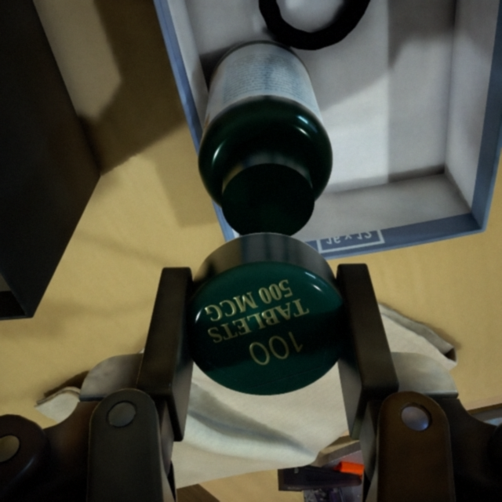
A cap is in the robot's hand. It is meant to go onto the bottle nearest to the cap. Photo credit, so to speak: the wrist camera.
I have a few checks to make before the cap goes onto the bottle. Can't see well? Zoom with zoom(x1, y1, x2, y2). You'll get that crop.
zoom(130, 100, 430, 400)
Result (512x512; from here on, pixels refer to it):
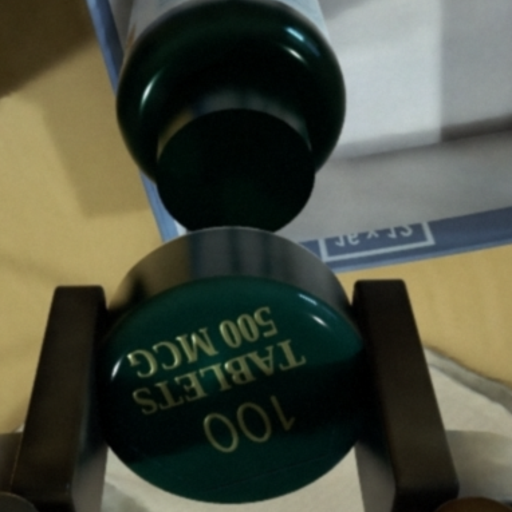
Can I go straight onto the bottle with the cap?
No. Tilt the cap's tail end 11° away from the viewer, pivoting on its leading end. Shift the cap 2.6 mm to the right and 3.9 mm toward the viewer. Then push it straight on.
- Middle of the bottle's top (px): (235, 179)
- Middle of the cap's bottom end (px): (229, 336)
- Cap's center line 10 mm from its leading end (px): (230, 373)
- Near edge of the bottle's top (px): (232, 107)
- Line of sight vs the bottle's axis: 34°
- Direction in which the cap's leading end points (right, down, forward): [0.00, -0.47, 0.88]
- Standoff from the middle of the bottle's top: 39.0 mm
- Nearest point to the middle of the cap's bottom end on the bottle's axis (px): (244, 317)
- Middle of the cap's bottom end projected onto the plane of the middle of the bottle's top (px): (222, 196)
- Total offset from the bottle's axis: 4.7 mm
